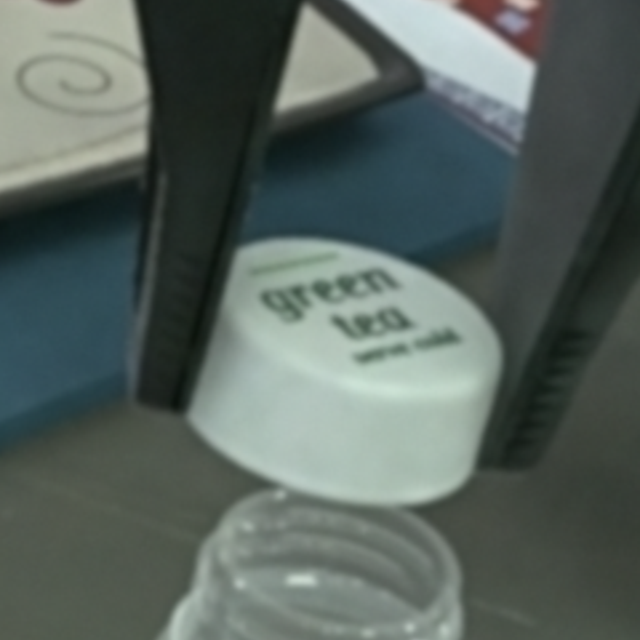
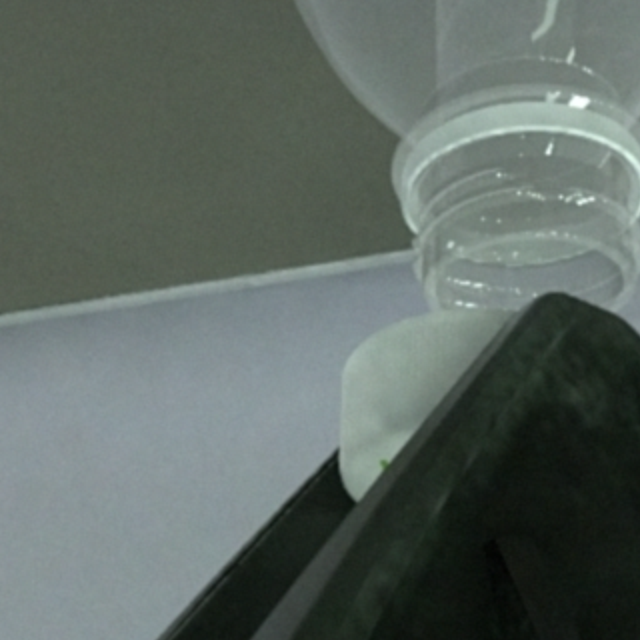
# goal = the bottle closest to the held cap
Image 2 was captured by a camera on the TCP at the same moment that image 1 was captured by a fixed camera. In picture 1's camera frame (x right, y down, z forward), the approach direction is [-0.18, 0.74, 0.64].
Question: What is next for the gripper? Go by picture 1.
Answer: Swing the held cap's rear end 4° left and 5° towards the camera, pivoting on its leading end. Shift the held cap 4 mm right and 4 mm towards the camera. Then slide it straight on.
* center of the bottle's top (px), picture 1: [339, 557]
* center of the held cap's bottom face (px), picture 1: [324, 421]
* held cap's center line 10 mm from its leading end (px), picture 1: [352, 333]
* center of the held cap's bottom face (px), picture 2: [477, 385]
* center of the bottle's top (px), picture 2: [528, 290]
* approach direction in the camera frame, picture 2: [0.03, -0.87, 0.49]
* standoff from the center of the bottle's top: 12 mm
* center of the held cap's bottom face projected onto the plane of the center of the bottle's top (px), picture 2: [474, 290]
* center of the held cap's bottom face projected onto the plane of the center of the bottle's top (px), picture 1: [301, 522]
